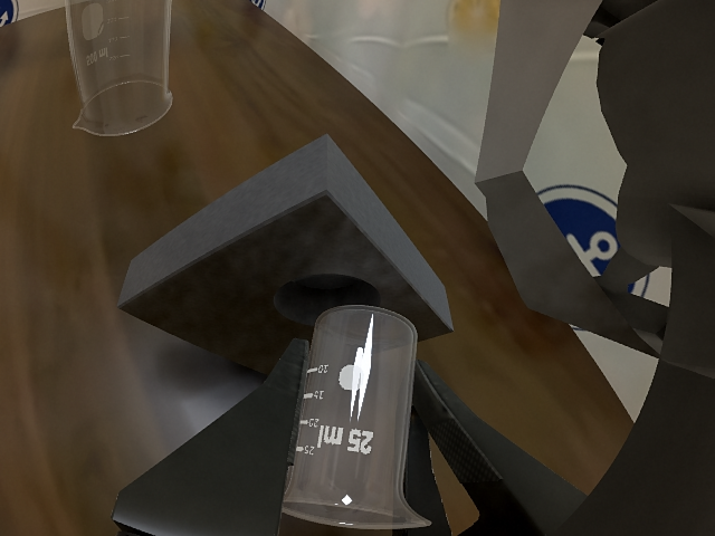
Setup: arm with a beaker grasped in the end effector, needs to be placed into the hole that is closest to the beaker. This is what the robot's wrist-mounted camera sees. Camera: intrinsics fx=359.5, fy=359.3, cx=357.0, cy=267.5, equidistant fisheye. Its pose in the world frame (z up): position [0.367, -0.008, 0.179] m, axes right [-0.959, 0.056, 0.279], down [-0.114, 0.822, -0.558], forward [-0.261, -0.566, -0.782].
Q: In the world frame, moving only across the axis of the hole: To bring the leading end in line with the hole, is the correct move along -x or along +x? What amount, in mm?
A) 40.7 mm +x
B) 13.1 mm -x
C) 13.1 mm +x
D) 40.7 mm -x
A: C
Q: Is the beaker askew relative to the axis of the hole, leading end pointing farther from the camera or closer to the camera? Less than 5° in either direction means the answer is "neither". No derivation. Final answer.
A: neither
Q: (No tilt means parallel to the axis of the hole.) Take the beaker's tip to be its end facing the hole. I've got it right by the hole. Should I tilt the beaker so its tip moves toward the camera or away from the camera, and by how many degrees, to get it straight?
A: Tip away from the camera, 4°
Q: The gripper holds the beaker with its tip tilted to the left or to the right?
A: The tip is tilted to the right.
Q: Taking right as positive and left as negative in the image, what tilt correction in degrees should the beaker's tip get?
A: -11°
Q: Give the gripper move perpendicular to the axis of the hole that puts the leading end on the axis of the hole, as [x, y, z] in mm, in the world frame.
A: [13.1, 0.0, 1.0]
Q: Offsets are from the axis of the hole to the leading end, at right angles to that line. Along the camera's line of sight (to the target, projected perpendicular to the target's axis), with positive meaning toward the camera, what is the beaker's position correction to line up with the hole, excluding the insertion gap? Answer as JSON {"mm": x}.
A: {"mm": 4.6}
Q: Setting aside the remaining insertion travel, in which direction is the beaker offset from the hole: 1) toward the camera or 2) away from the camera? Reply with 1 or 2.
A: 2
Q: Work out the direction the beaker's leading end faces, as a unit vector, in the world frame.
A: [-0.16, -0.98, 0.11]
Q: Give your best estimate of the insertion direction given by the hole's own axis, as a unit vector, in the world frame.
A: [0.00, -1.00, 0.00]
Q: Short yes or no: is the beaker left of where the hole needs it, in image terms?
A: No
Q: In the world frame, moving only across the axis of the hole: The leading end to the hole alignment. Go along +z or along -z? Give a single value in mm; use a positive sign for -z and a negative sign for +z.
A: -1.0
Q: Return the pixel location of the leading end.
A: (367, 323)
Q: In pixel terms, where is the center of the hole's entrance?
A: (327, 303)
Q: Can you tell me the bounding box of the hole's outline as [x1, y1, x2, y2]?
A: [273, 273, 380, 326]
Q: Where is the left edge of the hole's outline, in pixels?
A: (274, 305)
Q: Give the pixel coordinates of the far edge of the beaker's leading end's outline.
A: (366, 339)
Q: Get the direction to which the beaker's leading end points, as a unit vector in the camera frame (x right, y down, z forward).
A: [0.13, -0.85, 0.51]
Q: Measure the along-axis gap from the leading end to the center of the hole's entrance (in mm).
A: 5.2
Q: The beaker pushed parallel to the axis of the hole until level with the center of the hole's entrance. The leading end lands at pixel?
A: (366, 308)
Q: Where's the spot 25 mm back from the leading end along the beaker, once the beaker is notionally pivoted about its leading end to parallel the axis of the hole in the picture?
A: (373, 399)
